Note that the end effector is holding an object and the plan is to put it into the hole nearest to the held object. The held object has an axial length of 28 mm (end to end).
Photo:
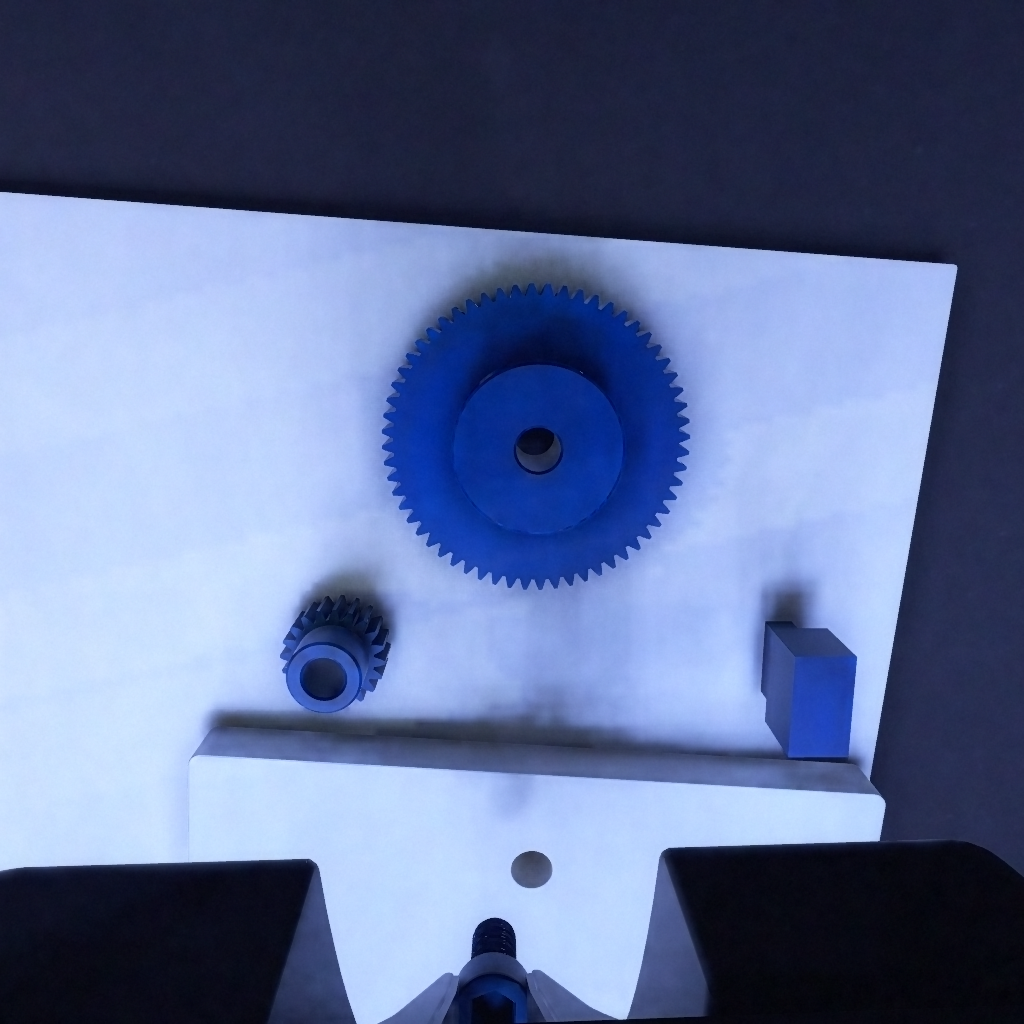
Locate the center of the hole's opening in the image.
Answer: (531, 870)
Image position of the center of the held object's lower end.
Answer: (494, 938)
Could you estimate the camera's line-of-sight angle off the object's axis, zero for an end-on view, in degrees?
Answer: 22
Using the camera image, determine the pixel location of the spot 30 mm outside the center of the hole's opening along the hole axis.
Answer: (537, 966)
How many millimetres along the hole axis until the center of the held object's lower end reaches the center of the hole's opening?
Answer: 28.6 mm
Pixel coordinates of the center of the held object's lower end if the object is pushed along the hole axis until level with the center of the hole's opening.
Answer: (494, 849)
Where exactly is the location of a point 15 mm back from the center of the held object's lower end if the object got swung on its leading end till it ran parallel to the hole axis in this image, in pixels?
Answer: (493, 997)
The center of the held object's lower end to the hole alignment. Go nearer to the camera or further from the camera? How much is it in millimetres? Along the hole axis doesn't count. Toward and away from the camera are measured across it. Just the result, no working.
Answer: 5.3 mm further
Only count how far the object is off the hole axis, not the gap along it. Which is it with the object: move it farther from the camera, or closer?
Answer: Move it farther from the camera, 5.3 mm.
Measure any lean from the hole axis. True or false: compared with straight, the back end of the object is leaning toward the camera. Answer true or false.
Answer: true
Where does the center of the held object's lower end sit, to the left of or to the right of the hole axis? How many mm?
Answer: 7.9 mm left
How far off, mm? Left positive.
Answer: 7.9 mm
